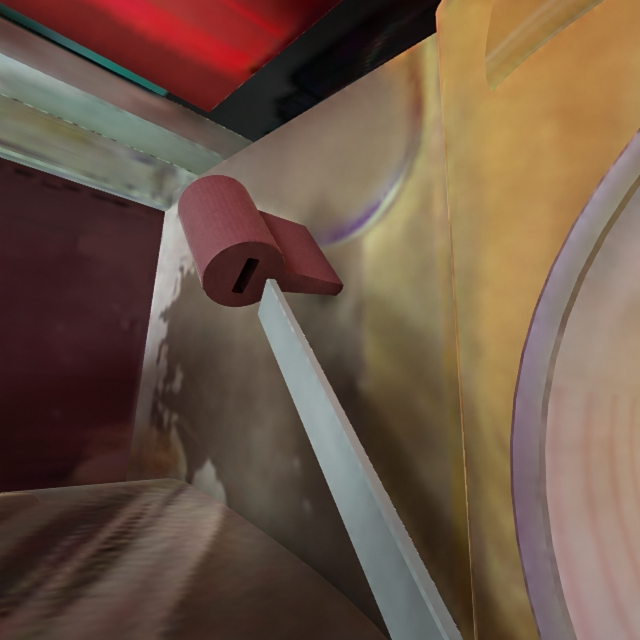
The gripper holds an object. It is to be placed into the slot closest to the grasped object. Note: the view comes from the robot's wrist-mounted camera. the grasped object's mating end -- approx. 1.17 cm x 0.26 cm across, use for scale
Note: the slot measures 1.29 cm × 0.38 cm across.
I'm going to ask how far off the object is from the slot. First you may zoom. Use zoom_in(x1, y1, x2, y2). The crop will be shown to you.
zoom_in(160, 230, 360, 430)
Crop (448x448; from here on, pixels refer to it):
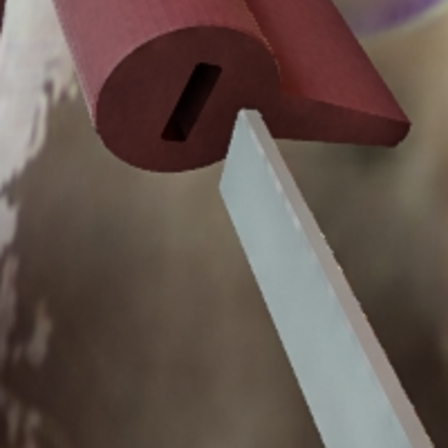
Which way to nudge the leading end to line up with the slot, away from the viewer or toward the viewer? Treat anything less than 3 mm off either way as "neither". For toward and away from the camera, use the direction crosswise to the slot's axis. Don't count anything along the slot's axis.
neither
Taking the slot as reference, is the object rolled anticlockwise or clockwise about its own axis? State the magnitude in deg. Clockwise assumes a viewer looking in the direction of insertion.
9° anticlockwise
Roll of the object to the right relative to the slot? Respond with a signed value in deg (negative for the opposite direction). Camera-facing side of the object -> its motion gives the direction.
-9
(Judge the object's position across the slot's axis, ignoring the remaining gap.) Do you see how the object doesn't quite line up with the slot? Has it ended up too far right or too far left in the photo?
It's ended up too far right.
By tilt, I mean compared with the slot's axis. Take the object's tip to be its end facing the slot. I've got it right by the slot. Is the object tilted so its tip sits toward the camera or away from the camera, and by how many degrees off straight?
Tip away from the camera, 11°
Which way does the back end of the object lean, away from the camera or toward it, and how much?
Toward the camera, 11 degrees.
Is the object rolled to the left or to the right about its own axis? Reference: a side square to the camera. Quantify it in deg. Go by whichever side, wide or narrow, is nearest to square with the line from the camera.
34° right
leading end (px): (237, 149)
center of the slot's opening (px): (191, 103)
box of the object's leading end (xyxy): [217, 107, 259, 189]
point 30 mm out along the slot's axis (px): (268, 279)
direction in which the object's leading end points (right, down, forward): [-0.34, -0.57, 0.75]
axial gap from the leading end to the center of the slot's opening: 10.6 mm
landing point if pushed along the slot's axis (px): (212, 94)
